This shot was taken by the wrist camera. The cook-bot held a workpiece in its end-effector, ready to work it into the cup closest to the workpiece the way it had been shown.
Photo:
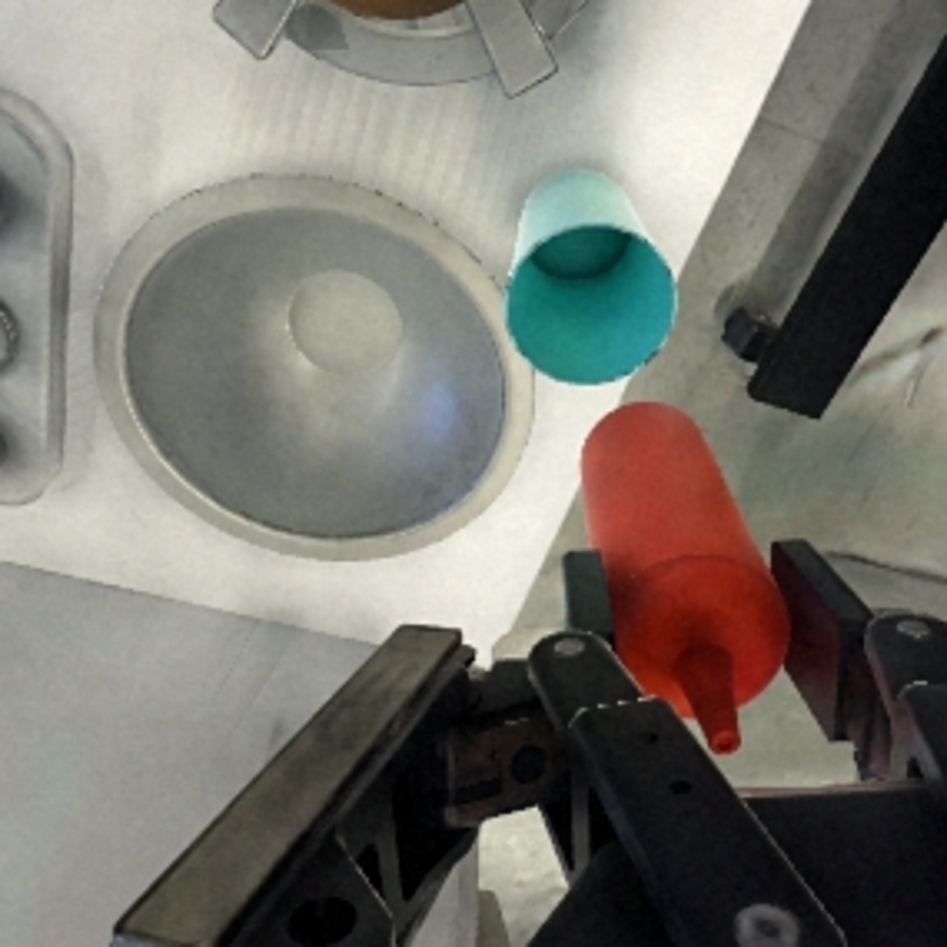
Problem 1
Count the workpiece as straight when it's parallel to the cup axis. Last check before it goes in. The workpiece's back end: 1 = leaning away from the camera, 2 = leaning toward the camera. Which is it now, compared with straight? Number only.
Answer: 2

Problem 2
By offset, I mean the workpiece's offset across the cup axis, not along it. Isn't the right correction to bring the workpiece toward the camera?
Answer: Yes

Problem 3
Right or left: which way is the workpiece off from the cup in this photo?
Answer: It's off to the right.

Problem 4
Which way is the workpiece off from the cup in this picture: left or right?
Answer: right

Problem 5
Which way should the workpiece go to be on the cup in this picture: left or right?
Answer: left
